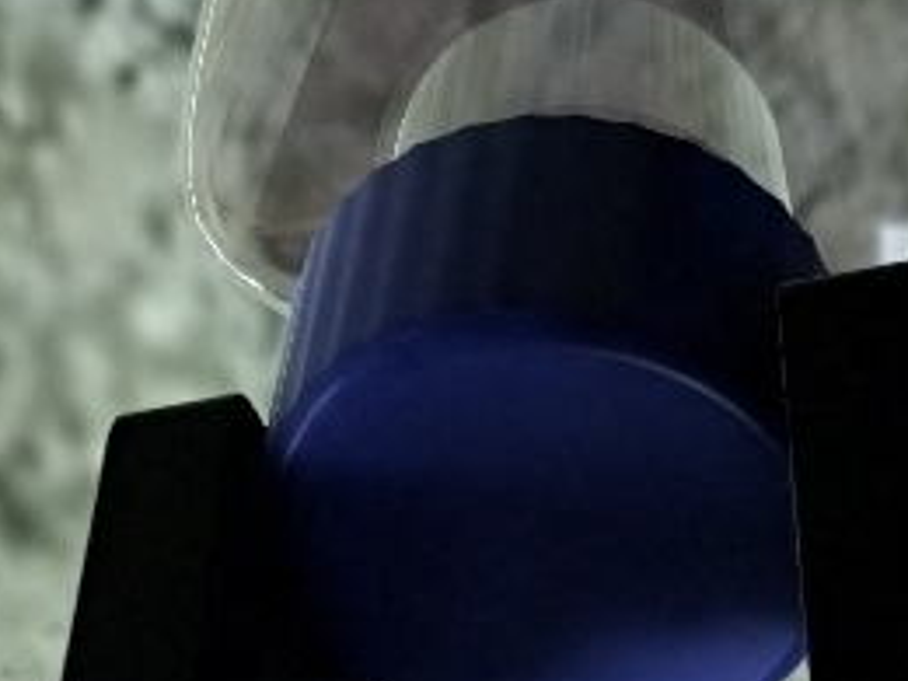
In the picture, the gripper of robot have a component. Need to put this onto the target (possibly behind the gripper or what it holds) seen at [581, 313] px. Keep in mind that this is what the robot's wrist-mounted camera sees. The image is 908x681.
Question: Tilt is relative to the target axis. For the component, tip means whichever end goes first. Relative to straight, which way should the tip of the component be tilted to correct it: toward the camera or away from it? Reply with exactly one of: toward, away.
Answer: away

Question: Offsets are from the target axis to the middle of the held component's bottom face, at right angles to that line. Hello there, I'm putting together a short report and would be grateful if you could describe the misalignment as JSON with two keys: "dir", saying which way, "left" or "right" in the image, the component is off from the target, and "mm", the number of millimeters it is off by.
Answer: {"dir": "left", "mm": 1}

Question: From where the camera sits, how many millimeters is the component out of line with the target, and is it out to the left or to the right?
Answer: 1 mm, to the left
